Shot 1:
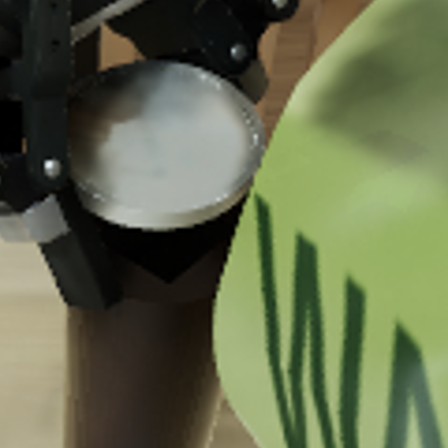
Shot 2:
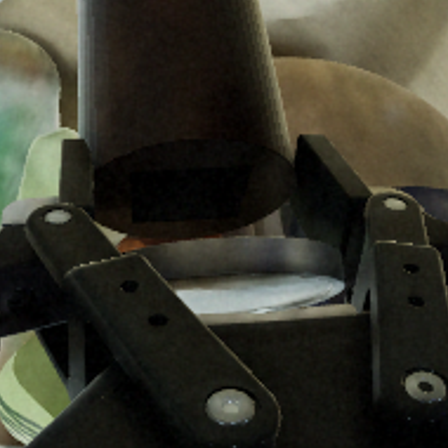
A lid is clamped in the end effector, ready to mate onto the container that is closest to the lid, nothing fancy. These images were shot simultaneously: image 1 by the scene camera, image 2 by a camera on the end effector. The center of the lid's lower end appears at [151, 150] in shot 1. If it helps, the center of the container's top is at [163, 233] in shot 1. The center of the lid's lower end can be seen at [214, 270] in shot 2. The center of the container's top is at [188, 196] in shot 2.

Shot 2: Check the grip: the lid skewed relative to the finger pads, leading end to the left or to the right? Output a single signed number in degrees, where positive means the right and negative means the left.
1
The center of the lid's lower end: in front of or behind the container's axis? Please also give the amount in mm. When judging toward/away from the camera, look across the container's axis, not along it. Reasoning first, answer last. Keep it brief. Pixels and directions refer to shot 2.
Shot 2: leading end at [214, 270], container at [188, 196]
Shot 1: leading end at [151, 150], container at [163, 233]
Let g be the gap along the axis, d the offset away from shot 2's camera, and s the offset to the right in shot 2
s ≈ 4.3 mm
In shot 2 it looks 16.8 mm out along the axis: 0.9 g + 0.44 d - 0.01 s = 16.8
In shot 1 it looks -6.3 mm across the axis (right is positive): 0.89 d + 0.46 s = -6.3
Solving: g = 23.3 mm, d = -9.3 mm
So: in front, 9.3 mm
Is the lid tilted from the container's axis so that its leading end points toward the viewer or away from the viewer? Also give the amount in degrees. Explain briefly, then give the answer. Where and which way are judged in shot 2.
Leading end at [214, 270]
10 mm back along its center line: [216, 315]
If it were straight, that would be at [218, 313]
The difference has a component of 1.7 px away from the viewer
At about 1.27 px/mm, that's 1.7 / 1.27 = 1.3 mm
Its rear end leans asin(1.3 / 10) = 7° that way, so its leading end points toward the viewer
So: toward, 7°
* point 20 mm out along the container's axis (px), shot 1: [170, 181]
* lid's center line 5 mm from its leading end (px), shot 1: [154, 137]
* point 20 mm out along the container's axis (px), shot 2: [195, 272]
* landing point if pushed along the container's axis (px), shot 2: [204, 177]
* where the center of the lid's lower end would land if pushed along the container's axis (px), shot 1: [143, 212]
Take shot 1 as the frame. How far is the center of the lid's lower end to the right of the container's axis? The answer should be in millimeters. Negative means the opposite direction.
-6.1
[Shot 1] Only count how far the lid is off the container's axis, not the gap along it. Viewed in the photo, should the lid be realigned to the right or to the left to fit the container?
Right
